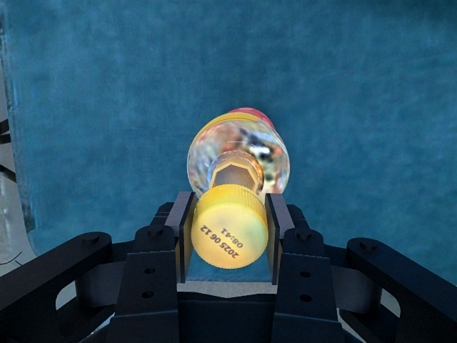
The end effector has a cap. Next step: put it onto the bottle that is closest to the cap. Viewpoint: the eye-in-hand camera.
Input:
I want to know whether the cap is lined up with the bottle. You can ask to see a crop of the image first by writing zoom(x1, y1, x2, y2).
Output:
zoom(130, 150, 270, 290)
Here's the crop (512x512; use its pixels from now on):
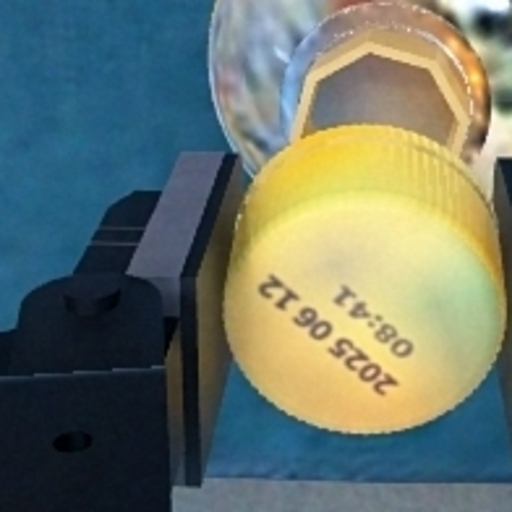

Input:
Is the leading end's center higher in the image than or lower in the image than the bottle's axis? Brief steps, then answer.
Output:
Leading end at (366, 242), bottle at (379, 130)
Gap along the axis ≈ 34.3 mm
Pushed straight on, it lands at (383, 164)
Its miss has a component of 34.0 px toward the bottom of the picture
Scale that way ≈ 6.88 px/mm
Offset = 34.0 / 6.88 = 4.9 mm
So: Lower

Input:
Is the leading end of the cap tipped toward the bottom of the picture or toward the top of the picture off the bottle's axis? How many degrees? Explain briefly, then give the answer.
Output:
Leading end at (366, 242)
10 mm back along its center line: (365, 289)
If it were straight, that would be at (360, 272)
The difference has a component of 17.8 px toward the bottom of the picture
At about 8.71 px/mm, that's 17.8 / 8.71 = 2.0 mm
Its back end leans asin(2.0 / 10) = 12° that way, so its leading end points toward the top of the picture
So: Up, 12°

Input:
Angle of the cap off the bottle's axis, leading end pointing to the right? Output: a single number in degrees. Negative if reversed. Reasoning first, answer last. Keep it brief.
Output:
Leading end at (366, 242)
10 mm back along its center line: (365, 289)
If it were straight, that would be at (360, 272)
The difference has a component of 4.7 px to the right
At about 9.16 px/mm, that's 4.7 / 9.16 = 0.5 mm
Its back end leans asin(0.5 / 10) = 3° that way, so its leading end points to the left
So: -3
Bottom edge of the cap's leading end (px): (367, 353)
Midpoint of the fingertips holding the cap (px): (366, 253)
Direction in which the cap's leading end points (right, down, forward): [0.02, -0.40, 0.92]
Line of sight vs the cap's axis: 30°
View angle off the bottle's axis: 14°
